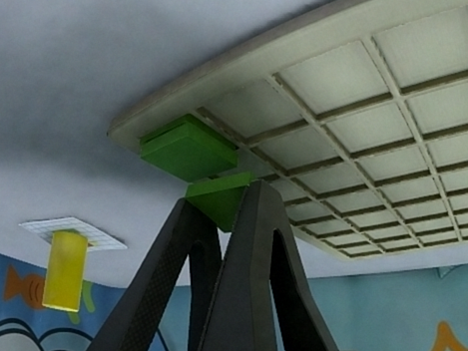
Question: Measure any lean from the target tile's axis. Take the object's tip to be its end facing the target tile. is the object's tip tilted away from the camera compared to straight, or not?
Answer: yes
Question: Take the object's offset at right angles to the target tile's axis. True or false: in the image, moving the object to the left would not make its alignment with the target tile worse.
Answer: True
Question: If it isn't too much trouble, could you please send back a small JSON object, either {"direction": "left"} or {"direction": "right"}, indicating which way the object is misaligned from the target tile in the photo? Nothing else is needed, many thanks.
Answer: {"direction": "right"}
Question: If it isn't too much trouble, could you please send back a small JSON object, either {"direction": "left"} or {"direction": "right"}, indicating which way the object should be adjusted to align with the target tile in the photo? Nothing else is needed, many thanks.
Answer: {"direction": "left"}
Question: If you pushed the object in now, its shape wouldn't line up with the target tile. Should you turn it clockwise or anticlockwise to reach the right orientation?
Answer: Turn it anticlockwise.
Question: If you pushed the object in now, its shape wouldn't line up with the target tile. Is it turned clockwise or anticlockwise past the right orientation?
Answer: It's turned clockwise past it.
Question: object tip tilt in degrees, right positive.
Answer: 7
